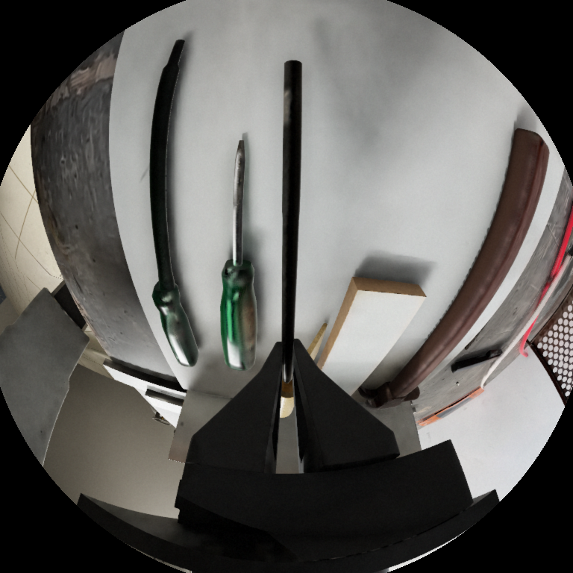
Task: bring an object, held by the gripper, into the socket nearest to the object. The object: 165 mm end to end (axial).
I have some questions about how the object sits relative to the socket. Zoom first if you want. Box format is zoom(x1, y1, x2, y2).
zoom(240, 330, 340, 430)
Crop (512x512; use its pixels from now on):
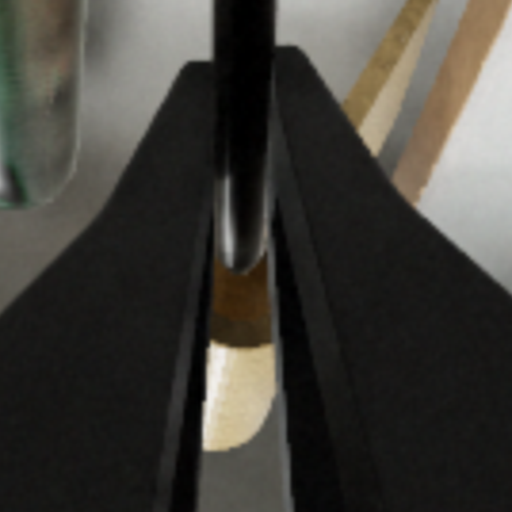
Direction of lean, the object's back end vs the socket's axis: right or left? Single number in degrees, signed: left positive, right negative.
+7
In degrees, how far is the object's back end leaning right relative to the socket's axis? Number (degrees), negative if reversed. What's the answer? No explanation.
-7
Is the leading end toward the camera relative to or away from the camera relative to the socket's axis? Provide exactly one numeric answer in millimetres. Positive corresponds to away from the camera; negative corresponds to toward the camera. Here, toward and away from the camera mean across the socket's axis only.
+1.4
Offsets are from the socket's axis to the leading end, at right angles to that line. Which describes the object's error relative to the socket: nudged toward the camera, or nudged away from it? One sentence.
It's nudged away from the camera.
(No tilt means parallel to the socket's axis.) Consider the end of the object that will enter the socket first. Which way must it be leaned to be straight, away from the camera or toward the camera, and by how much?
Away from the camera, 9°
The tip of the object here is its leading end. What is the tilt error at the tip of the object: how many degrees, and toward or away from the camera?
9° toward the camera
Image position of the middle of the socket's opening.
(241,286)
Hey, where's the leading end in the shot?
(237,270)
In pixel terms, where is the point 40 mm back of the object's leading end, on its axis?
(243,38)
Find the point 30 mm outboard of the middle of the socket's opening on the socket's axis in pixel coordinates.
(270,166)
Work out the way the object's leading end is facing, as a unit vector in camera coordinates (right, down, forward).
[-0.01, 0.88, 0.47]
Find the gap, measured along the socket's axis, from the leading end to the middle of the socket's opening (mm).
1.8 mm
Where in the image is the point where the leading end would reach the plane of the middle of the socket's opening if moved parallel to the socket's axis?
(236,276)
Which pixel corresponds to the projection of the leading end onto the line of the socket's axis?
(242,280)
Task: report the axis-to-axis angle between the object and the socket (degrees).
11°
